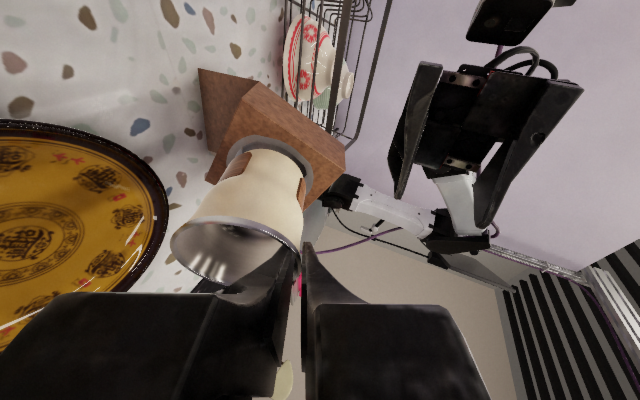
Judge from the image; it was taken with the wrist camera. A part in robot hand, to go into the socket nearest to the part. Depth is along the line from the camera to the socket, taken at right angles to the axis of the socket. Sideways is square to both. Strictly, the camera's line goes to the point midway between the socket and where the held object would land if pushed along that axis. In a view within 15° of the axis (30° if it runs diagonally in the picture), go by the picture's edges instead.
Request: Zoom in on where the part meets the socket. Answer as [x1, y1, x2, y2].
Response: [180, 100, 380, 300]
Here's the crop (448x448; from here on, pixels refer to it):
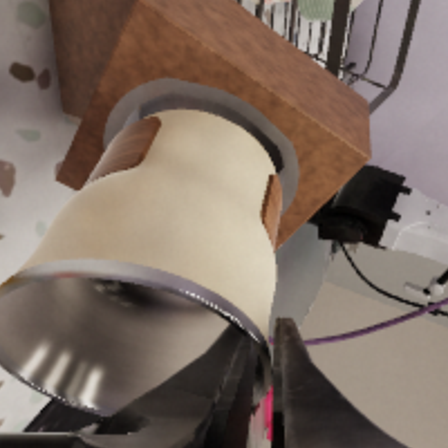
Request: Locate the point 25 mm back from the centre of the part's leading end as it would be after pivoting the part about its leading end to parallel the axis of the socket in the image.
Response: (183, 219)
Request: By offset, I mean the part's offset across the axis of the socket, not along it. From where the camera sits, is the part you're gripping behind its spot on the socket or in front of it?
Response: In front
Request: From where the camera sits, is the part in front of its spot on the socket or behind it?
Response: in front
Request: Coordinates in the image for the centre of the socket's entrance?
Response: (202, 168)
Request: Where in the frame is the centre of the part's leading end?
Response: (199, 178)
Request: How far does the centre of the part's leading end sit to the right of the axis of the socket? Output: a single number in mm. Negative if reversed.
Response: 0.3
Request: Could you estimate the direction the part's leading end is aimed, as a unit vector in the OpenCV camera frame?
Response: [0.05, -0.68, 0.73]
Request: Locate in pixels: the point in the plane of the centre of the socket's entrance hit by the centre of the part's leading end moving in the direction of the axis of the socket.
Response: (206, 161)
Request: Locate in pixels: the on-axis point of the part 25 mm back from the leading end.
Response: (184, 220)
